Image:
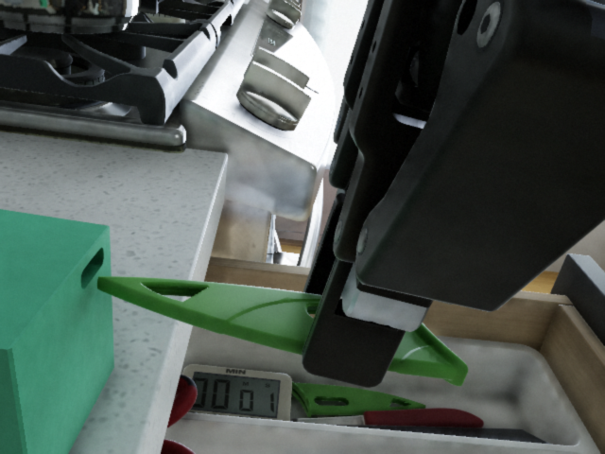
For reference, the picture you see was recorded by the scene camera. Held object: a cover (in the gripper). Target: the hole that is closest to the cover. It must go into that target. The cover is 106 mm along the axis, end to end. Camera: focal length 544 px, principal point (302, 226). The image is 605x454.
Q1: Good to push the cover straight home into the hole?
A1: No. Tilt the cover's rear end 3° up in the image, pivoting on its leading end. Shift the cover 3.9 mm up in the image and 3.1 mm closer to the camera. Then guide it straight in.
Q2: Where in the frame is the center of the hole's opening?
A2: (92, 267)
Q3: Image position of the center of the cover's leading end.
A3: (98, 282)
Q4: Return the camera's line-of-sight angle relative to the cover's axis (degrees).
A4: 73
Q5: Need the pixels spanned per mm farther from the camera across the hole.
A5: 1.3
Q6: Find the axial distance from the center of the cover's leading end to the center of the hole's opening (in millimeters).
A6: 1.3
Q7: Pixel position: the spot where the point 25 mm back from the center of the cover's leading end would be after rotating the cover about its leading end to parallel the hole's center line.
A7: (185, 296)
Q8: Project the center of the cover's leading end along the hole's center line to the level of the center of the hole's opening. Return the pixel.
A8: (93, 282)
